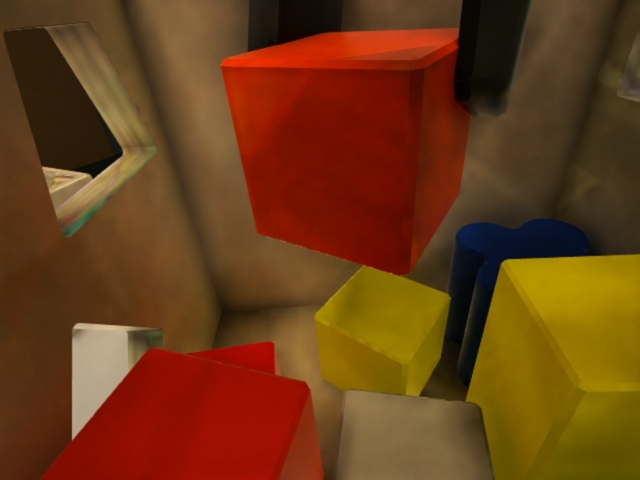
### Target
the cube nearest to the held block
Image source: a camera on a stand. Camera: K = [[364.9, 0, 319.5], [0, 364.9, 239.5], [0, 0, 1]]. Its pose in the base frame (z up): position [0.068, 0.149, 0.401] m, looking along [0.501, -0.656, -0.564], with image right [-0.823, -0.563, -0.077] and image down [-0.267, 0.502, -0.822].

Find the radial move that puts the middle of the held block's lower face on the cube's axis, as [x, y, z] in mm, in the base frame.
[3.2, -17.2, 0.0]

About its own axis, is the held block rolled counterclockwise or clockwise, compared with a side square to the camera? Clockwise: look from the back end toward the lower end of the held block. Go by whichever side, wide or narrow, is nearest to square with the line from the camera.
clockwise

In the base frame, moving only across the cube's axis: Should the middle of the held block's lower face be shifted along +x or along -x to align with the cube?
+x

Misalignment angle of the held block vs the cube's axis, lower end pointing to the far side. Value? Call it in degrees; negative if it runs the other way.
0

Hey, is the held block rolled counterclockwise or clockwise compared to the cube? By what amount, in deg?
counterclockwise, 6°

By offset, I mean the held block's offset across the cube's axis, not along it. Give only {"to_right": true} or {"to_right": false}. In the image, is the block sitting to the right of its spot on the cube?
{"to_right": false}

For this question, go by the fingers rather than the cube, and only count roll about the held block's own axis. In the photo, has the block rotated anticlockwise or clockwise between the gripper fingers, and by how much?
It has rotated 4° clockwise between the fingers.

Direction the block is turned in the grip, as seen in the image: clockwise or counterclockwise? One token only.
clockwise

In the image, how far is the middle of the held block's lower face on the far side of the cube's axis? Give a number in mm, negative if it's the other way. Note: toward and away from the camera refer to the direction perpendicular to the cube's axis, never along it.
-16.8

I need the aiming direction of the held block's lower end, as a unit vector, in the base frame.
[-0.01, 0.00, -1.00]
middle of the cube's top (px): (382, 304)
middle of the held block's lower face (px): (361, 214)
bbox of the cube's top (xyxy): [310, 260, 453, 365]
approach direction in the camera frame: [0.08, 0.82, 0.56]
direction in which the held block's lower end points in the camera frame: [0.08, 0.82, 0.56]
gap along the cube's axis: 39.6 mm
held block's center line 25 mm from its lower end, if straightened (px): (358, 67)
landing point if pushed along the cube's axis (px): (363, 352)
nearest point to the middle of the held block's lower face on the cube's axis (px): (386, 175)
